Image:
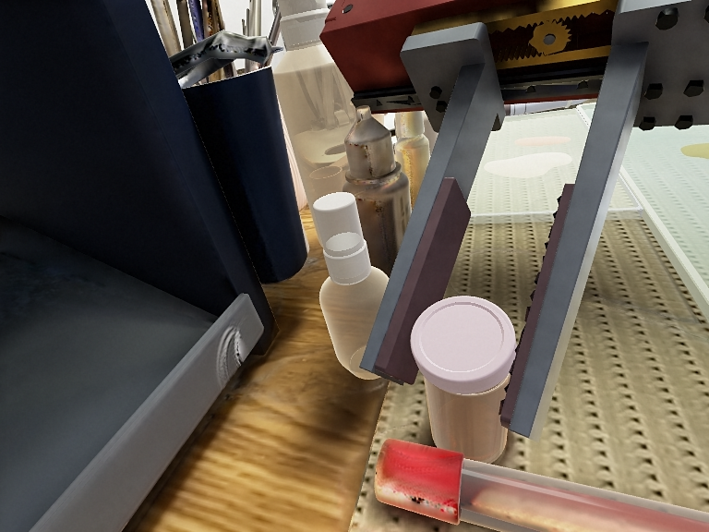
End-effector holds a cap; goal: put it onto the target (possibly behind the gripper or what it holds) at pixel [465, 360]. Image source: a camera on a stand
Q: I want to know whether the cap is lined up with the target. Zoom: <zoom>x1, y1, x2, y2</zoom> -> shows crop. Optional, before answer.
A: <zoom>370, 280, 560, 470</zoom>
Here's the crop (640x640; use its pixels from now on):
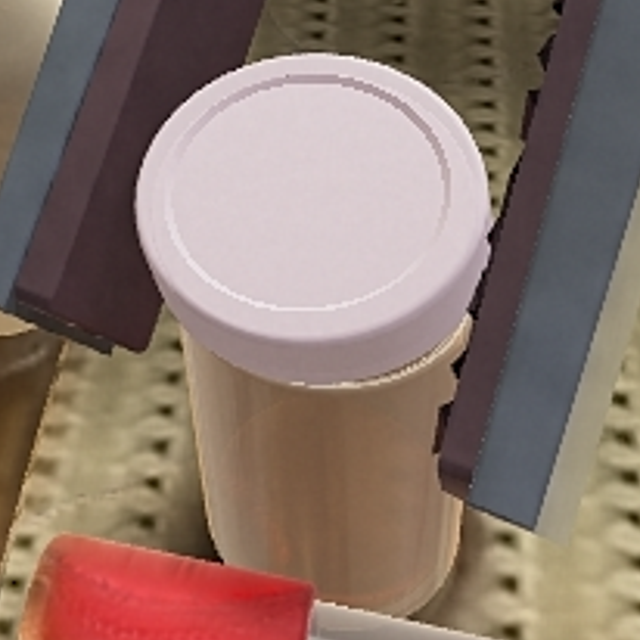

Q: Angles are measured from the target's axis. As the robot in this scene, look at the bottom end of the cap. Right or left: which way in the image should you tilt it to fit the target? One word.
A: left

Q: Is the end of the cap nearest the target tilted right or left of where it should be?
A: right

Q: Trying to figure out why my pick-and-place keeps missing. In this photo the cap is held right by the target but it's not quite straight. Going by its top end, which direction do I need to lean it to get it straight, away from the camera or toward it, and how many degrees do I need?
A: Away from the camera, 13°

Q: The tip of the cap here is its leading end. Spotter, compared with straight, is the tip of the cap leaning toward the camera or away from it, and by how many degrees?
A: Away from the camera, 13°

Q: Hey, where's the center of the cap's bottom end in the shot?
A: [313, 228]

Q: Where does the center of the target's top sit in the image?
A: [321, 271]

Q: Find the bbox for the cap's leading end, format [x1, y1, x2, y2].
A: [150, 95, 493, 385]

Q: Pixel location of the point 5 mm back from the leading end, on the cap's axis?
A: [304, 190]

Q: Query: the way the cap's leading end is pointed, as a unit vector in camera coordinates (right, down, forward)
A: [0.33, 0.67, 0.67]

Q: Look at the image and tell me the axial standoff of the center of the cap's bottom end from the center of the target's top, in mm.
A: 4.4 mm

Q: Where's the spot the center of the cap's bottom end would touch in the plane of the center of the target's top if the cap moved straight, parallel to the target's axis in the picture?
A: [316, 270]
